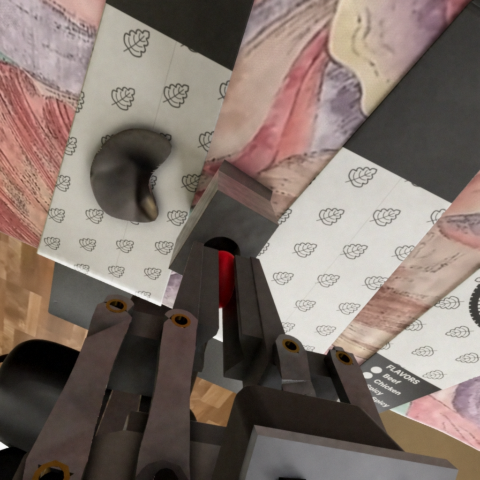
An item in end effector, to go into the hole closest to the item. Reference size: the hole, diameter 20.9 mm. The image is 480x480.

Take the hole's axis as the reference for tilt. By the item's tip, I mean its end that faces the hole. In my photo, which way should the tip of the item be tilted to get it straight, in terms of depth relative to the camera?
Away from the camera

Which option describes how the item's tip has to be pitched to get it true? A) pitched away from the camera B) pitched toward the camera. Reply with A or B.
A

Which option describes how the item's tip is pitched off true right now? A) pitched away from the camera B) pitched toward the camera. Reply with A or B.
B
